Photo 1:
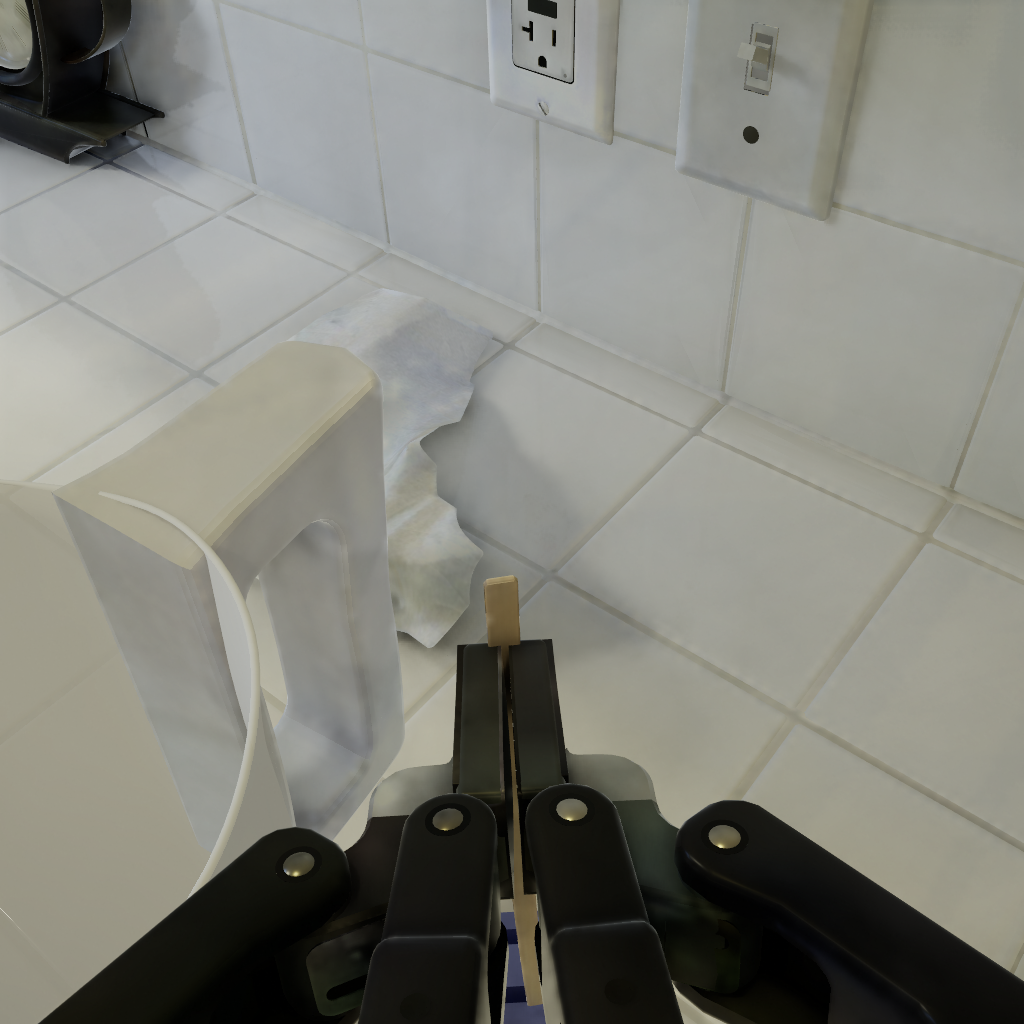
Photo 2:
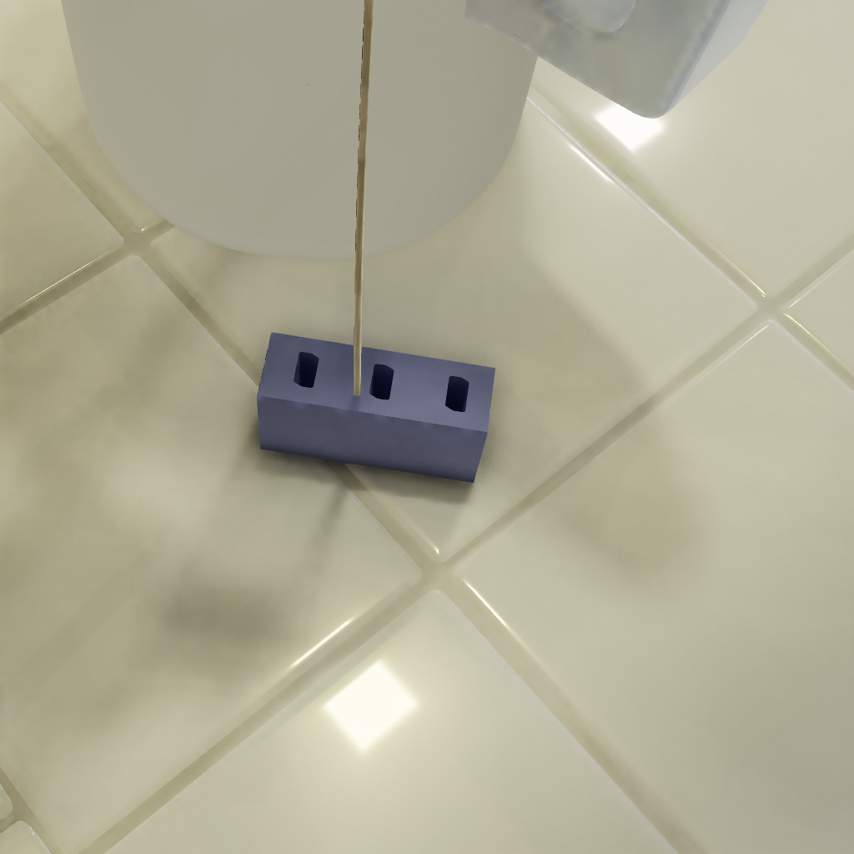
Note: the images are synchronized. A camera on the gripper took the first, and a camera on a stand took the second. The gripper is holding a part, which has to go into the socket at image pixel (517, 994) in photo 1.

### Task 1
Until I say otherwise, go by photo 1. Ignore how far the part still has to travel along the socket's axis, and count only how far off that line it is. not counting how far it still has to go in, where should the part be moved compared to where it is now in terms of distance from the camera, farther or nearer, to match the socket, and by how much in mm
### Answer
farther, 4.7 mm
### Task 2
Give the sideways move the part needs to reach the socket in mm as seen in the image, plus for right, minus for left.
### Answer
-5.1 mm
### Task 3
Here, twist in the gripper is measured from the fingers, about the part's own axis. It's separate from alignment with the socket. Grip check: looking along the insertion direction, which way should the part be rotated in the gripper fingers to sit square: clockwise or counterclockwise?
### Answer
Clockwise
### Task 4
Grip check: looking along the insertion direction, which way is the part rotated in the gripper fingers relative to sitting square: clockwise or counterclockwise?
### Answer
Counterclockwise
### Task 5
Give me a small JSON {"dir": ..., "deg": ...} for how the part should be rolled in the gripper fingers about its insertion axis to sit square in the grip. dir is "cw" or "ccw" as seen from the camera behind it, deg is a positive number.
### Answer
{"dir": "cw", "deg": 6}
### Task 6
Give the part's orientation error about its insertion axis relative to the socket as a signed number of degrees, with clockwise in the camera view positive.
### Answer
-6°
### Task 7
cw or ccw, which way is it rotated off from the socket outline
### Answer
ccw
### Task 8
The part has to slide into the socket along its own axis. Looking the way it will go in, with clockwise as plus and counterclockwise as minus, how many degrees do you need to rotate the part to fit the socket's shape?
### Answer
+6°
